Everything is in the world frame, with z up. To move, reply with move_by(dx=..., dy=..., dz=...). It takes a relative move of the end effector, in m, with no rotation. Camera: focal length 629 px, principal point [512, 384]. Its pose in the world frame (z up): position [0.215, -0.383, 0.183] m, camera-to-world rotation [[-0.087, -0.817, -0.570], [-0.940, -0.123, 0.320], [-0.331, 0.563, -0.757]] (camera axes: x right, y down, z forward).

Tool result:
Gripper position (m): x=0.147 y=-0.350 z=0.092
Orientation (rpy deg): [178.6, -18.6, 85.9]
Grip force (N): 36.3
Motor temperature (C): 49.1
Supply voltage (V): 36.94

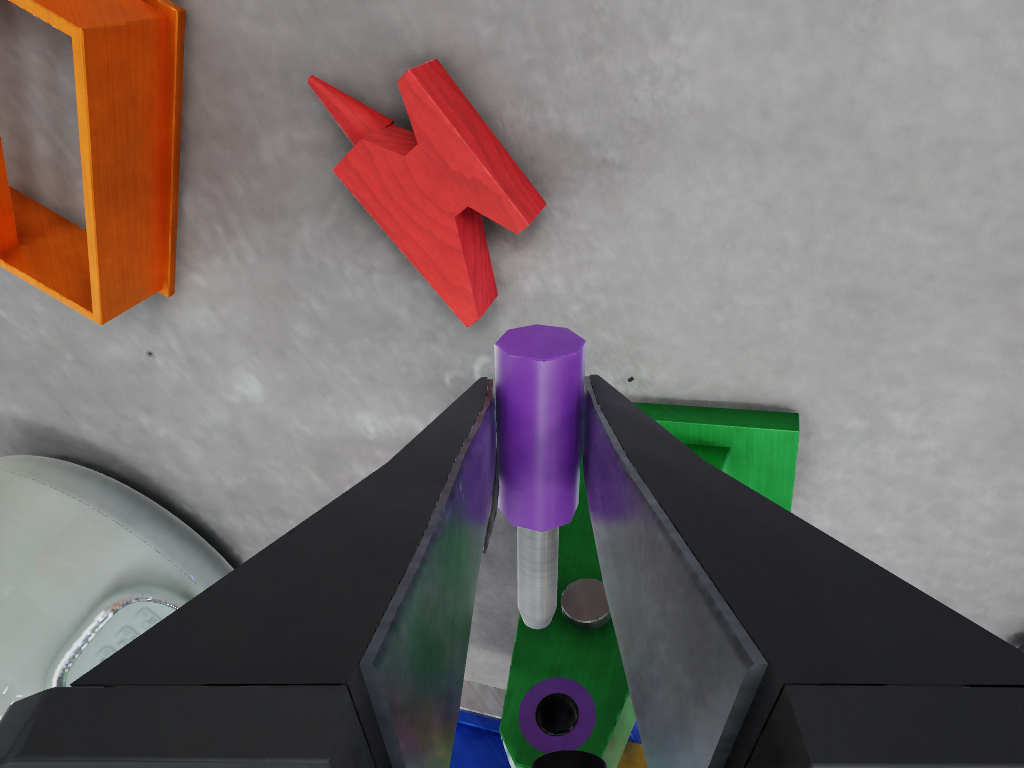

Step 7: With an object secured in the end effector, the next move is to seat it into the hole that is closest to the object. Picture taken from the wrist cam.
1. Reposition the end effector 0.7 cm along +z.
move_by(dx=0.000, dy=0.000, dz=0.007)
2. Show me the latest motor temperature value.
49.1 C
